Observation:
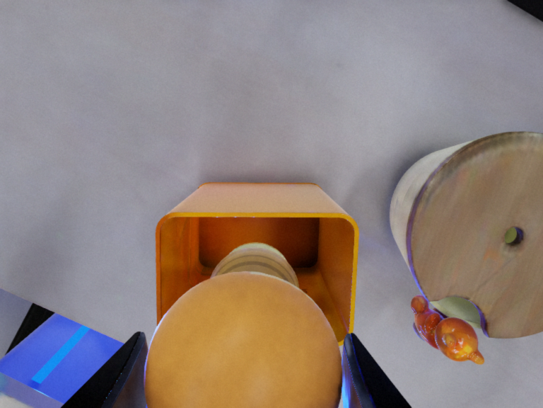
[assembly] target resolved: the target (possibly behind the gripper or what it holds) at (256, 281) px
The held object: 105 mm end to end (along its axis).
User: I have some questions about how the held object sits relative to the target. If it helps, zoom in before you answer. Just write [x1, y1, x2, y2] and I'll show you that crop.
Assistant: [100, 78, 430, 408]
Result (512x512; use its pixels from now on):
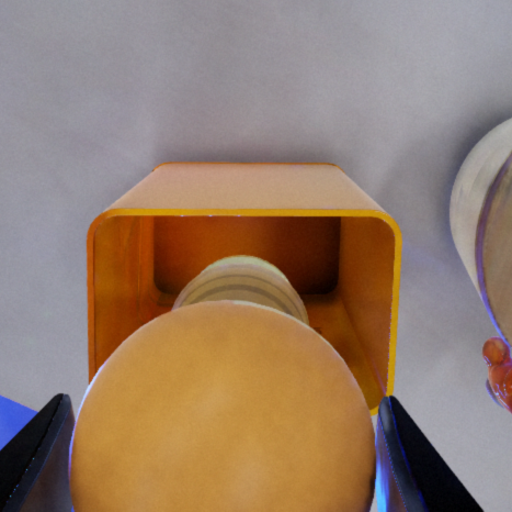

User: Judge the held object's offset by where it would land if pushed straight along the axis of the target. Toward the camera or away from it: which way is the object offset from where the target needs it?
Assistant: Toward

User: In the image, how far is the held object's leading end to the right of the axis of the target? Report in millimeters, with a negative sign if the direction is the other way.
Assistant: -0.5

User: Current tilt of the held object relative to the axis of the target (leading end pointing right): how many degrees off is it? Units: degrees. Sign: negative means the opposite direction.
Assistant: +0.9

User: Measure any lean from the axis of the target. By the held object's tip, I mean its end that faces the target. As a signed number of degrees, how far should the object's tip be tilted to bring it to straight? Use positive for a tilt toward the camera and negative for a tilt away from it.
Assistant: +3.9°

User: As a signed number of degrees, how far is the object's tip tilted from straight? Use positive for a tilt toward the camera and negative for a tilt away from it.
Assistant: -3.9°

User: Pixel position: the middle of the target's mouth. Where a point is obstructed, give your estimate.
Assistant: [243, 316]

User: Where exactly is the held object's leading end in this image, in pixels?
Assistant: [241, 309]

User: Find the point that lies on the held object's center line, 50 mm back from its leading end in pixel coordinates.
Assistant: [233, 375]

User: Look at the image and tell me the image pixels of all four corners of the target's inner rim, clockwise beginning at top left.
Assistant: [89, 214], [395, 216], [388, 412], [96, 411]

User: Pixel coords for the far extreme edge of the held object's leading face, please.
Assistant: [238, 363]

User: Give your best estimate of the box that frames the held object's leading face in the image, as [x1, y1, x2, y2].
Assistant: [186, 255, 296, 363]

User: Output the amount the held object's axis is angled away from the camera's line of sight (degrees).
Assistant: 14.7 degrees

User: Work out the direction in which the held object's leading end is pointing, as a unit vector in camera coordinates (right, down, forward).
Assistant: [-0.01, -0.09, 1.00]

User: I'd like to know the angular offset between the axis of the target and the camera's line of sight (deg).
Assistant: 19.1 degrees

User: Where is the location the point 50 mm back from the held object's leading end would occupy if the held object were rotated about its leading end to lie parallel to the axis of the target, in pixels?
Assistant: [236, 391]

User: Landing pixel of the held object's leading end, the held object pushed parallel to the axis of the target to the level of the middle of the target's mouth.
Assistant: [241, 307]
